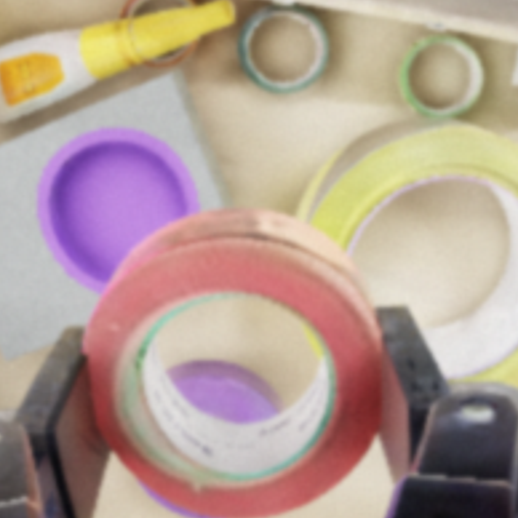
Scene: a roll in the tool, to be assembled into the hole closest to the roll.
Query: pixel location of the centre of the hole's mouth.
(116, 214)

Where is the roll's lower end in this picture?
(239, 346)

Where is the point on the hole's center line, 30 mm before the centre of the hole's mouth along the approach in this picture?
(100, 232)

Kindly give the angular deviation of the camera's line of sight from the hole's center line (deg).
16.4

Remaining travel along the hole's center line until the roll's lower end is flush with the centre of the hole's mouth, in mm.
Hard to tell from this far: about 142 to 175 mm. A closer look would help.

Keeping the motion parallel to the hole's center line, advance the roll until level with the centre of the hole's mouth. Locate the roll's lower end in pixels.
(258, 184)

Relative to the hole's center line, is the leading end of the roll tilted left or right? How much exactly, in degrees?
0.9 deg left

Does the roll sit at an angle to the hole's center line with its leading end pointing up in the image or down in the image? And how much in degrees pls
4.2 deg up

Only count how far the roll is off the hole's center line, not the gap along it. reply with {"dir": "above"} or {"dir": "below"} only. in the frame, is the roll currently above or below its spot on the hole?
{"dir": "above"}
